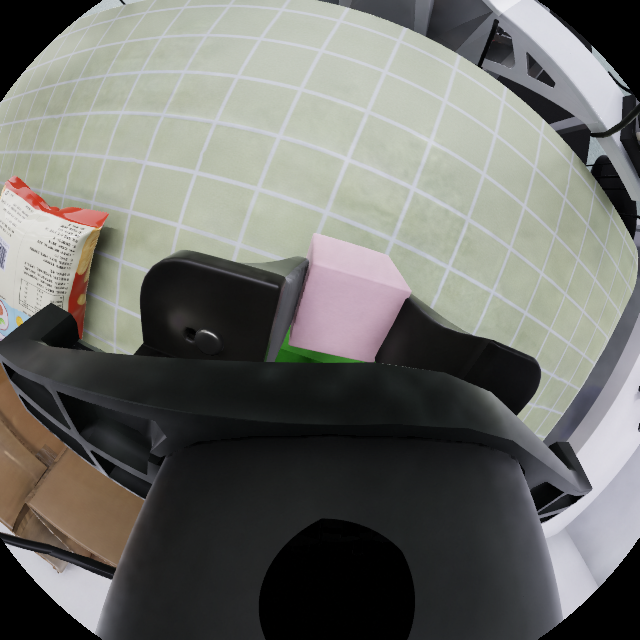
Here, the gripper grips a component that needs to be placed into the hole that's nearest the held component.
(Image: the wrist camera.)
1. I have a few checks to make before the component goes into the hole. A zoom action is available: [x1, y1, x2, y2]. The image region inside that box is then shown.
[160, 190, 450, 480]
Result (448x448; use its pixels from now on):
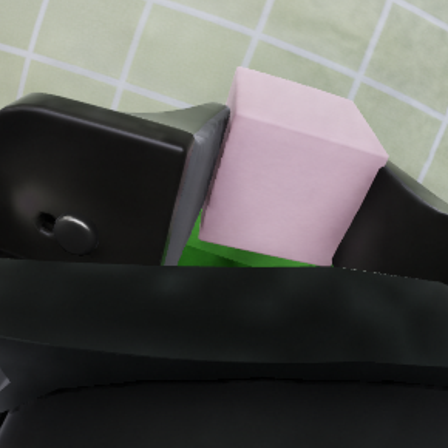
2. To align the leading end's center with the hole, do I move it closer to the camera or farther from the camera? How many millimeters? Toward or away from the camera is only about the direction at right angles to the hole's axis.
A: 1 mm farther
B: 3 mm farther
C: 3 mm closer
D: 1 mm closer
B
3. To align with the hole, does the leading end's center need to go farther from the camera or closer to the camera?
farther
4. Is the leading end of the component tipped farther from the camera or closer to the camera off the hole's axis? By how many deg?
15 degrees farther
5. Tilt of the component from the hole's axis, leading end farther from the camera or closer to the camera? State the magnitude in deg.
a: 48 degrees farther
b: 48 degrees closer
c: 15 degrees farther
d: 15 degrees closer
c
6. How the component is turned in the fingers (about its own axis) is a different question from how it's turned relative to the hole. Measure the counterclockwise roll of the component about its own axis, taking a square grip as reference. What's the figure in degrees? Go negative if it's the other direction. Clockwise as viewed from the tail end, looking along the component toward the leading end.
6
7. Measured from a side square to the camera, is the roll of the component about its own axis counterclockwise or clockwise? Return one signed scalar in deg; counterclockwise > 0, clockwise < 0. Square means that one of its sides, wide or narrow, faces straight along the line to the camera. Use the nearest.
15
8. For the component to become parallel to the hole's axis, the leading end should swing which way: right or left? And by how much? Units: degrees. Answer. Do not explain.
1 degree left
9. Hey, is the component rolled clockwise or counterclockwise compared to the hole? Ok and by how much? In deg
5 degrees counterclockwise
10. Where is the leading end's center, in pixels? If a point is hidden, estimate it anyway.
(263, 215)
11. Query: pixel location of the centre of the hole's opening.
(221, 283)
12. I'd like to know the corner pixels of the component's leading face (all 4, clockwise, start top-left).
(206, 169), (311, 195), (330, 269), (197, 241)
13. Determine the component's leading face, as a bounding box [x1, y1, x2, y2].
[197, 169, 330, 269]
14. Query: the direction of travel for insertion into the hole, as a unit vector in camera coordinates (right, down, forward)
[-0.36, 0.88, 0.30]
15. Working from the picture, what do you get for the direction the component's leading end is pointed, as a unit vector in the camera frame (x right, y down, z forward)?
[-0.28, 0.79, 0.54]
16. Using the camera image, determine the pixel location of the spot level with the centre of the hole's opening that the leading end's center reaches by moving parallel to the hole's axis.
(230, 291)
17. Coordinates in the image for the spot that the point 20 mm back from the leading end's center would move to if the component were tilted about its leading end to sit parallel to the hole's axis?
(290, 149)
